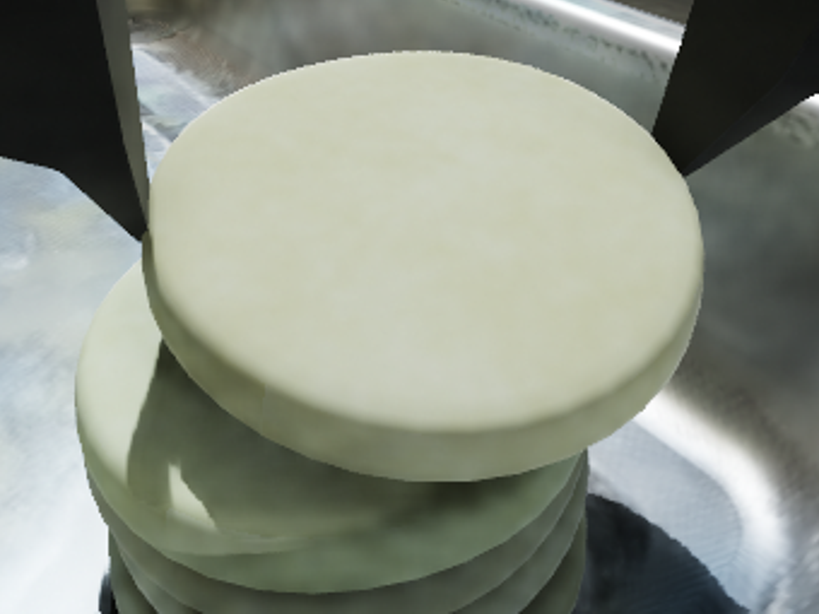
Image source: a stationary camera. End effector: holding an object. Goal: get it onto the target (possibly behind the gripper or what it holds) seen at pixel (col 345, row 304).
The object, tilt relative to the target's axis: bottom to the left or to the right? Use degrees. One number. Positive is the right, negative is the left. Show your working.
Bottom at (419, 233)
10 mm back along its center line: (424, 180)
If it were straight, that would be at (420, 173)
The difference has a component of 3.5 px to the right
At about 7.23 px/mm, that's 3.5 / 7.23 = 0.5 mm
Its tail end leans asin(0.5 / 10) = 3° that way, so its bottom points to the left
Answer: -3
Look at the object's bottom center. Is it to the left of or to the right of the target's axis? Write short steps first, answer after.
Bottom at (419, 233), target at (345, 304)
Gap along the axis ≈ 11.3 mm
Pushed straight on, it lands at (418, 297)
Its miss has a component of 73.2 px to the right
Scale that way ≈ 6.78 px/mm
Offset = 73.2 / 6.78 = 10.8 mm
Answer: right
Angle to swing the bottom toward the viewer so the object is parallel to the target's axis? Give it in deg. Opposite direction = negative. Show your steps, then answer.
If it were straight, the object would be seen about 55° from end-on
It's seen about 45° from end-on
Its tail end leans 55 - 45 = 10° toward the viewer, so its bottom points away from the viewer
Answer: 10
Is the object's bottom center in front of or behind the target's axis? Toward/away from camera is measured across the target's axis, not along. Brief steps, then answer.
Bottom at (419, 233), target at (345, 304)
Gap along the axis ≈ 11.3 mm
Pushed straight on, it lands at (418, 297)
Its miss has a component of 7.0 px away from the viewer
Scale that way ≈ 4.46 px/mm
Offset = 7.0 / 4.46 = 1.6 mm
Answer: behind
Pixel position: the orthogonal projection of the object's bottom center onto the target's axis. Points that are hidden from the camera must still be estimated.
(343, 240)
